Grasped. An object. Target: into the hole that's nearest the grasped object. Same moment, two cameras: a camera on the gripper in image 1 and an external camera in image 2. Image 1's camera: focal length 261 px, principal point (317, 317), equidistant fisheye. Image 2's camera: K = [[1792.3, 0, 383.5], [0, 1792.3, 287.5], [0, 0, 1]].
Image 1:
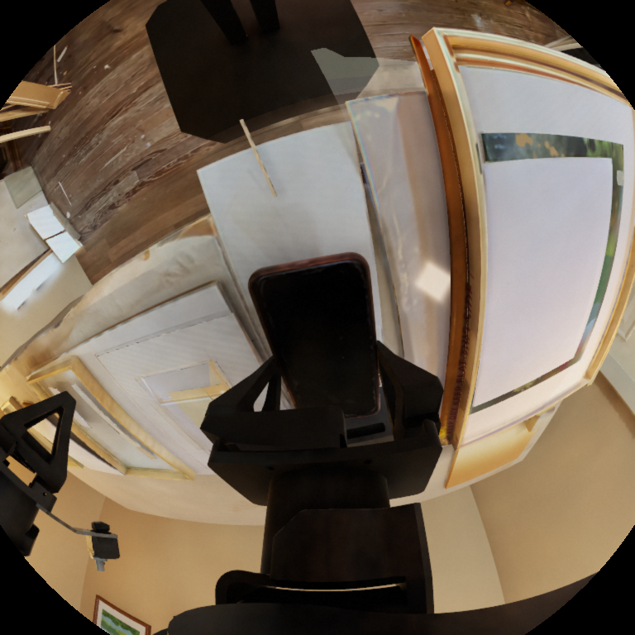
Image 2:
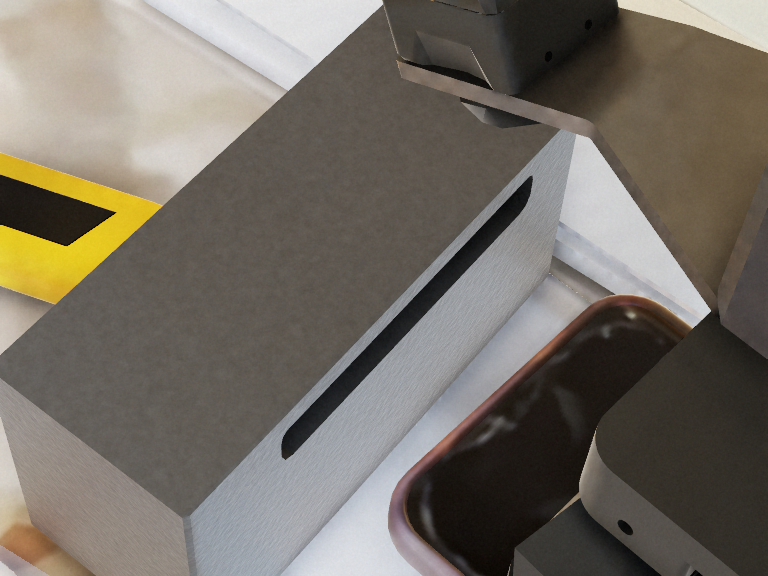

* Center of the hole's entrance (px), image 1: (346, 434)
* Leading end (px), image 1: (340, 416)
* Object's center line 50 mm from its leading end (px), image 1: (331, 381)
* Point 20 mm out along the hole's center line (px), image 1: (341, 424)
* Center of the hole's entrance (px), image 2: (412, 313)
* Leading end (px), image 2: (496, 394)
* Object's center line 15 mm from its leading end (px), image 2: (557, 443)
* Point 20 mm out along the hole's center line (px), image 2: (498, 371)
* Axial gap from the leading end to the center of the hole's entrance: 20 mm
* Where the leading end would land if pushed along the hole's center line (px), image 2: (412, 336)
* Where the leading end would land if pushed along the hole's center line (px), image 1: (344, 427)

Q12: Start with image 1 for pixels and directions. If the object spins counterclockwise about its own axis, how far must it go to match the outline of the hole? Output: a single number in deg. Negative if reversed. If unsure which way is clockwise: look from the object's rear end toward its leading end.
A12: 3

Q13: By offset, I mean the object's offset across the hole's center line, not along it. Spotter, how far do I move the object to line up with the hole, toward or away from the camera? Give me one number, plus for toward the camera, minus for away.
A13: +9 mm

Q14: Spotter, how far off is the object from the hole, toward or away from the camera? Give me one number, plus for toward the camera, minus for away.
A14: -9 mm

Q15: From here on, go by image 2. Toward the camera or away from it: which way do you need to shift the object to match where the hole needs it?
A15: Toward

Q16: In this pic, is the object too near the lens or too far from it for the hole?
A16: Too far
